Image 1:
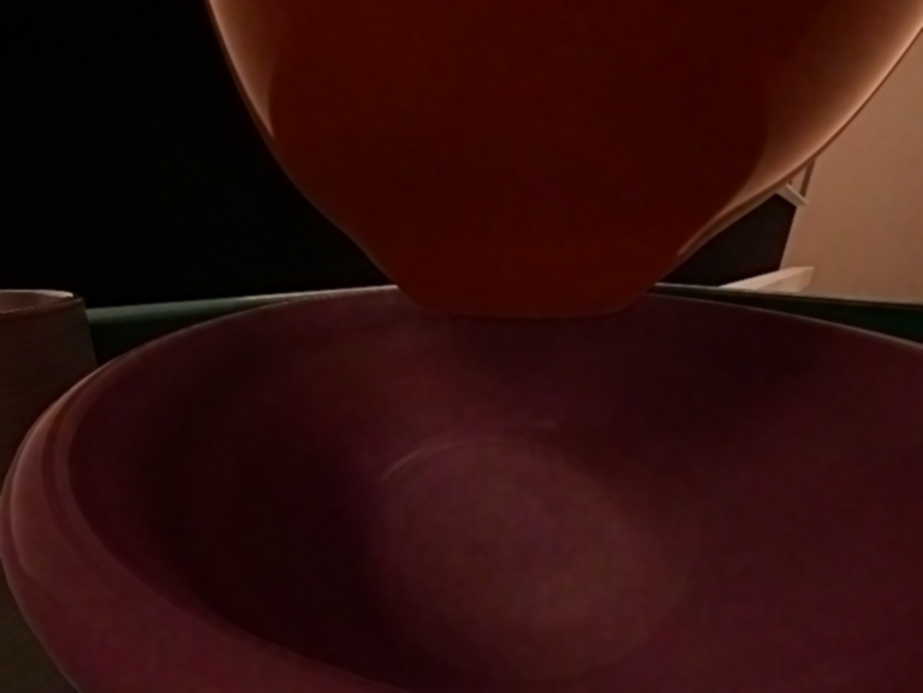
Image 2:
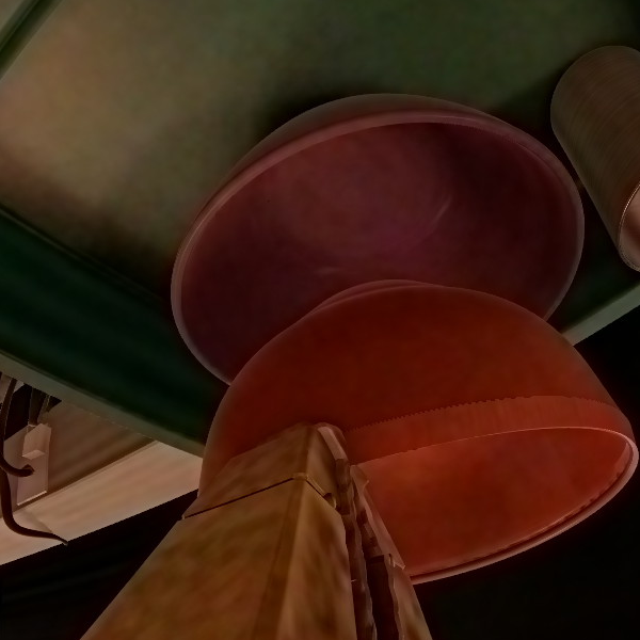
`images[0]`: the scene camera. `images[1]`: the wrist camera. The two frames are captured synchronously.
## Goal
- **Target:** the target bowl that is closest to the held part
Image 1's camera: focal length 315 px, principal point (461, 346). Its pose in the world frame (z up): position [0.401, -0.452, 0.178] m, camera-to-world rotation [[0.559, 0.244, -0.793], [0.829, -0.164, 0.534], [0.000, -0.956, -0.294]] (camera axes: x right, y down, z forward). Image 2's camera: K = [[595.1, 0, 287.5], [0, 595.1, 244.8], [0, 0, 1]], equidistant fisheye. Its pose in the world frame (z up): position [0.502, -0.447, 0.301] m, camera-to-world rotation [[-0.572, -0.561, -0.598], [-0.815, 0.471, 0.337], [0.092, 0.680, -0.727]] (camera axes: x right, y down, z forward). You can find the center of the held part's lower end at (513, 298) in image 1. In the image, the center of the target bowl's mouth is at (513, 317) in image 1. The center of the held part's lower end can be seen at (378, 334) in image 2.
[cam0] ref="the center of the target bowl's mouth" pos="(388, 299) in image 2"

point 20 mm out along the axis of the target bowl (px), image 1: (517, 236)
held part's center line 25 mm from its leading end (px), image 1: (516, 212)
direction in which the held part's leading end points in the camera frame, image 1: [0.00, 0.96, 0.28]
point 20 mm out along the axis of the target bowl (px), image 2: (400, 342)
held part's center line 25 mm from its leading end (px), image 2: (391, 388)
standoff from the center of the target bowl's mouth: 0.002 m
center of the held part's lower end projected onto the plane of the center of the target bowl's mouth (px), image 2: (377, 330)
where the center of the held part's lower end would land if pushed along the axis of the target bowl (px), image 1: (512, 305)
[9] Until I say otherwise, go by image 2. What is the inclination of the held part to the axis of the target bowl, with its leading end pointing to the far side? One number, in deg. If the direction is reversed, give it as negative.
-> -1
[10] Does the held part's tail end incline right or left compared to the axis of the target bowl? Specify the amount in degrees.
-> 0°
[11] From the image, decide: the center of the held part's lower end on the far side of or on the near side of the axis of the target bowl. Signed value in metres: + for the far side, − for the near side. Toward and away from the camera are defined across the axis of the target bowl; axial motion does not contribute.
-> 0.016
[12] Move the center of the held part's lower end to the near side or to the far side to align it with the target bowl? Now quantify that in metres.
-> near side, 0.016 m
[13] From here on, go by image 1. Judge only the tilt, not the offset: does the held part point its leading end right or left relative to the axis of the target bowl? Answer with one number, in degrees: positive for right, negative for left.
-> 0
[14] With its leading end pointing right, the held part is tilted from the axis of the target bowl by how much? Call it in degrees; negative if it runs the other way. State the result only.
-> 0
